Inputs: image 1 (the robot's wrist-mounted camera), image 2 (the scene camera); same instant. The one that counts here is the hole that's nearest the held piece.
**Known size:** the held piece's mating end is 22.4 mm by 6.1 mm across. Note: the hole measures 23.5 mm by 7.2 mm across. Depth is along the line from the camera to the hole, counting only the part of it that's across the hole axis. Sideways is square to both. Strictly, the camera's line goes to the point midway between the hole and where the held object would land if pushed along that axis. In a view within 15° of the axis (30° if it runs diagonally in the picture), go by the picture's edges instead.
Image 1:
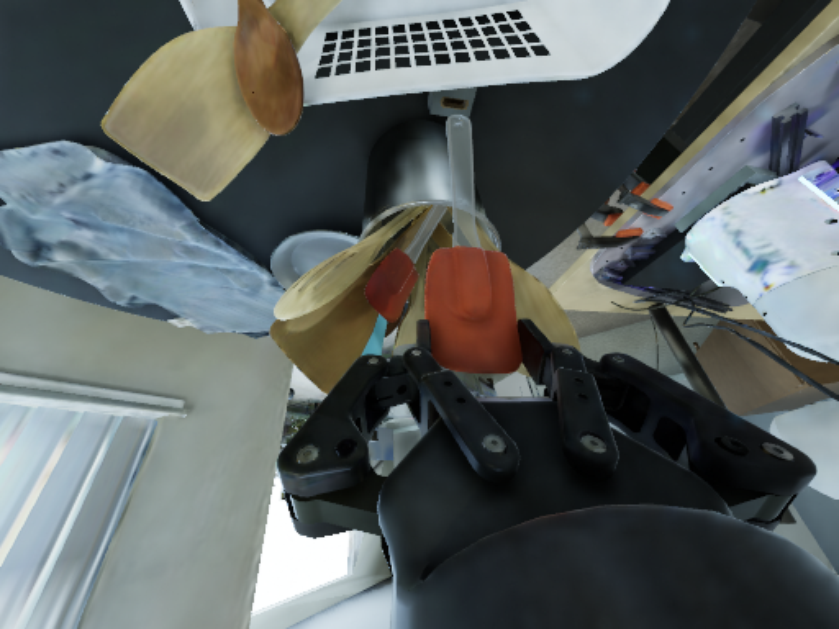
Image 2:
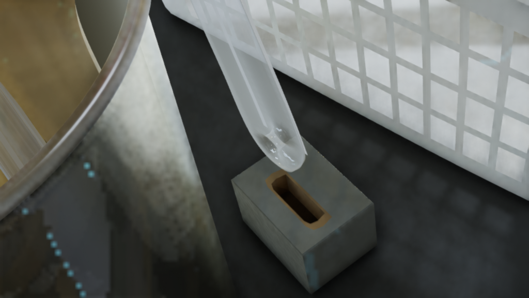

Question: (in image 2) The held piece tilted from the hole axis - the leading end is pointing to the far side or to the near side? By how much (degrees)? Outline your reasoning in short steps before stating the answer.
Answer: If it were straight, the held piece would be seen about 38° from end-on
It's seen about 40° from end-on
Its back end leans 40 - 38 = 2° to the far side, so its leading end points to the near side
Answer: 2 degrees to the near side
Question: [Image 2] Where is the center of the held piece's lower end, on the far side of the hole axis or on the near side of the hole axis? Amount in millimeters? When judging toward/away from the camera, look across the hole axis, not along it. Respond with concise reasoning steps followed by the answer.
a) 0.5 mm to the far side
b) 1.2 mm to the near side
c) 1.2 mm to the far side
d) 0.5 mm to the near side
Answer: Image 2: leading end at [285, 163], hole at [296, 199]
Image 1: leading end at [457, 116], hole at [454, 103]
Let g be the gap along the axis, d the offset away from image 2's camera, and s the offset to the right in image 2
s ≈ -1.4 mm
In image 2 it looks 11.9 mm out along the axis: 0.58 g + 0.82 d = 11.9
In image 1 it looks 10.5 mm out along the axis: 0.4 g - 0.81 d - 0.43 s = 10.5
Solving: g = 22.3 mm, d = -1.2 mm
Answer: b
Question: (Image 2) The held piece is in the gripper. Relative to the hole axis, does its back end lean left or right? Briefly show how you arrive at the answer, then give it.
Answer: Leading end at [285, 163]
50 mm back along its center line: [241, 57]
If it were straight, that would be at [262, 55]
The difference has a component of 21.0 px left
At about 3.6 px/mm, that's 21.0 / 3.6 = 5.8 mm
Its back end leans asin(5.8 / 50) = 7° that way, so its leading end points right
Answer: left
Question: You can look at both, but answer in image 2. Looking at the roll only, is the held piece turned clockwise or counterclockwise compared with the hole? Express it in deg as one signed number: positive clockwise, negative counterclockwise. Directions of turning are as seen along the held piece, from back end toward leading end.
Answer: -6
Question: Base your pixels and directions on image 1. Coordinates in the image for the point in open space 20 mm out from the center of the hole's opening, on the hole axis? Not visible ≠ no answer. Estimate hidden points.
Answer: [457, 113]
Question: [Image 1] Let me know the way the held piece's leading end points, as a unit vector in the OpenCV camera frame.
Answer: [0.02, -0.89, 0.46]
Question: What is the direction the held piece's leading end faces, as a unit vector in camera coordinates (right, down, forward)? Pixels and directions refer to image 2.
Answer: [0.26, 0.61, 0.75]
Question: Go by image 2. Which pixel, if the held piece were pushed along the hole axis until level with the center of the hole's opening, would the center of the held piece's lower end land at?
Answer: [293, 202]
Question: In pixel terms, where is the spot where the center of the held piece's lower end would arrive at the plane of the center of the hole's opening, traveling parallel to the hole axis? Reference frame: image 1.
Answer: [454, 105]
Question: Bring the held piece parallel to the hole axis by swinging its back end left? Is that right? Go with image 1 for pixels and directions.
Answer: no
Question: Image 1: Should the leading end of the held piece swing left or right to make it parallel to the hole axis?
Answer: left
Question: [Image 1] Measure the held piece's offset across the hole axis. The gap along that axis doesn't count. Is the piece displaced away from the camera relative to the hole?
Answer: Yes
